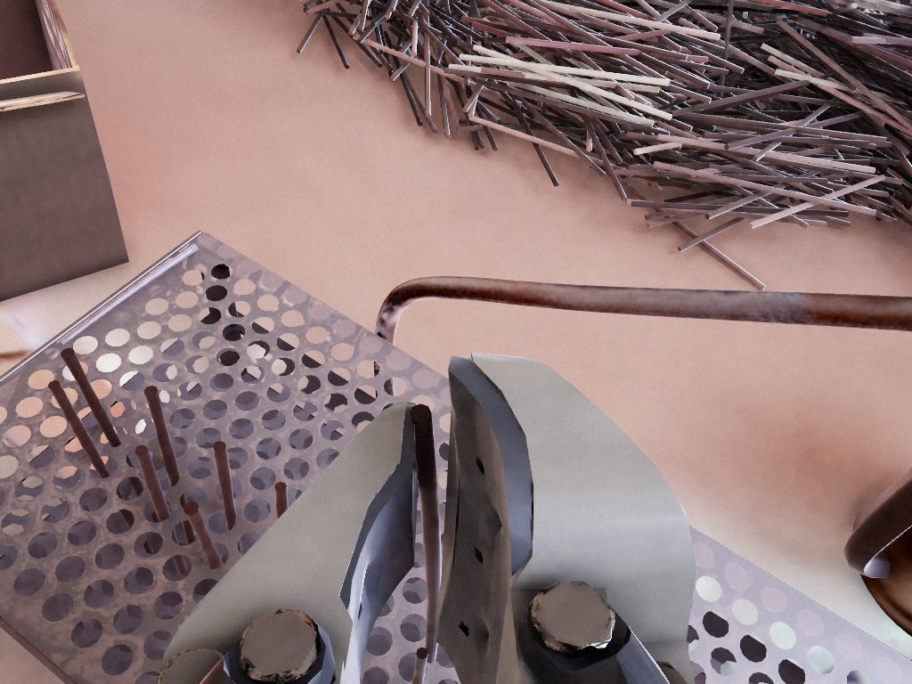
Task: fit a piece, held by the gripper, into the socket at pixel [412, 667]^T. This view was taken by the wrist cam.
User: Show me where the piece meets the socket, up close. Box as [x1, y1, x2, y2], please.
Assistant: [370, 574, 480, 684]
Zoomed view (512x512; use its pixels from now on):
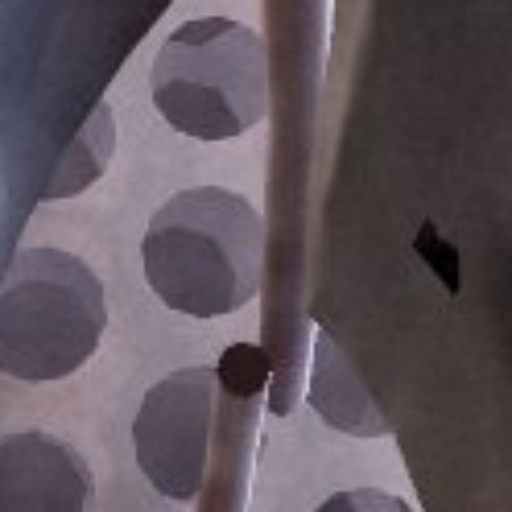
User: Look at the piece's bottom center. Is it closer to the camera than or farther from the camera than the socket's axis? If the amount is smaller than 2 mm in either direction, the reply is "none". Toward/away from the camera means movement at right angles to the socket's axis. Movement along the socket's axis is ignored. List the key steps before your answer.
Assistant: Bottom at (282, 390), socket at (200, 434)
Gap along the axis ≈ 14.9 mm
Pushed straight in, it lands at (263, 466)
Its miss has a component of 15.3 px closer to the camera
Scale that way ≈ 17.5 px/mm
Offset = 15.3 / 17.5 = 0.9 mm
So: none
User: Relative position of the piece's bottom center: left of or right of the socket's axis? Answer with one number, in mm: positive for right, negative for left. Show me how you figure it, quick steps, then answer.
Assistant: Bottom at (282, 390), socket at (200, 434)
Gap along the axis ≈ 14.9 mm
Pushed straight in, it lands at (263, 466)
Its miss has a component of 68.5 px right
Scale that way ≈ 16.8 px/mm
Offset = 68.5 / 16.8 = 4.1 mm
So: 4.1
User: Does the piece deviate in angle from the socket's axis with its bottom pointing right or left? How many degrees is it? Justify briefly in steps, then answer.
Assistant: Bottom at (282, 390)
50 mm back along its center line: (269, 64)
If it were straight, that would be at (366, 60)
The difference has a component of 94.4 px left
At about 22.0 px/mm, that's 94.4 / 22.0 = 4.3 mm
Its rear end leans asin(4.3 / 50) = 5° that way, so its bottom points right
So: Right, 5°
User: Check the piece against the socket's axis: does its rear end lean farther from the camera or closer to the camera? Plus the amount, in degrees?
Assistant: Closer, 1°
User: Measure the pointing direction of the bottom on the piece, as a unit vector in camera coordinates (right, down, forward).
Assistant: [-0.01, 0.61, 0.79]
